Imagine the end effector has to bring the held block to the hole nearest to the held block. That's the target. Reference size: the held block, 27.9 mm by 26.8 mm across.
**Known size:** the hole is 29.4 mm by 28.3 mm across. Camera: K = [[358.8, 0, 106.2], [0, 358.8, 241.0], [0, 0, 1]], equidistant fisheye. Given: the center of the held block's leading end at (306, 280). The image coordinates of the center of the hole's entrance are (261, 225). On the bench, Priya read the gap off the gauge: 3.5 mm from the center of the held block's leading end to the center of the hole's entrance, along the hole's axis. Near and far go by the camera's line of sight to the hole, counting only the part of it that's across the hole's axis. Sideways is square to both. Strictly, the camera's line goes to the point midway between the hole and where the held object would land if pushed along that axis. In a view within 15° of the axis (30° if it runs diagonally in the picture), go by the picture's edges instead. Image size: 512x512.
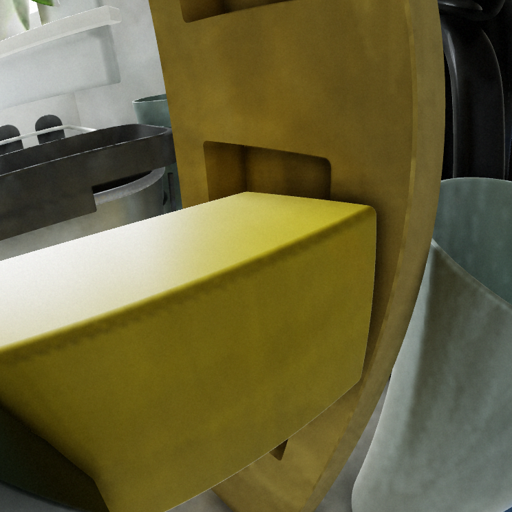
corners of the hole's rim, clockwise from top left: (202, 140), (331, 158), (317, 319), (213, 267)
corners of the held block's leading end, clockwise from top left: (246, 190), (379, 204), (362, 380), (256, 325)
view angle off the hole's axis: 45 degrees
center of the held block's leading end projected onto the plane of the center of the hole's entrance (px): (317, 271)

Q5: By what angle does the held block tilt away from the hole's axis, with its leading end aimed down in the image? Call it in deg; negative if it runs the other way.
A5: 7

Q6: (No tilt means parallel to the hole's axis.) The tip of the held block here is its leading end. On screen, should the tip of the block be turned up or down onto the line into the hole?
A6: up

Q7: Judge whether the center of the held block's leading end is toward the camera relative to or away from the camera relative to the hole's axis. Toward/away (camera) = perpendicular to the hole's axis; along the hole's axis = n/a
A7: toward

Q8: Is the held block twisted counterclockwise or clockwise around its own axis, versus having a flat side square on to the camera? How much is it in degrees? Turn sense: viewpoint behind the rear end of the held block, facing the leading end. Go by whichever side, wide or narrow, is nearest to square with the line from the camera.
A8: 36 degrees clockwise

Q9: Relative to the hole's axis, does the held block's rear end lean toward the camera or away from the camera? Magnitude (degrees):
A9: 2 degrees away

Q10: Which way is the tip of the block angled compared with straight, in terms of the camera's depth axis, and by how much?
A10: Toward the camera, 2°

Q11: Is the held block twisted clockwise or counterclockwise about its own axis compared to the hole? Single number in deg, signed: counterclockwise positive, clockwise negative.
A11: 9

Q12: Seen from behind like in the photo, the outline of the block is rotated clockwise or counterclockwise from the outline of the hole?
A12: counterclockwise
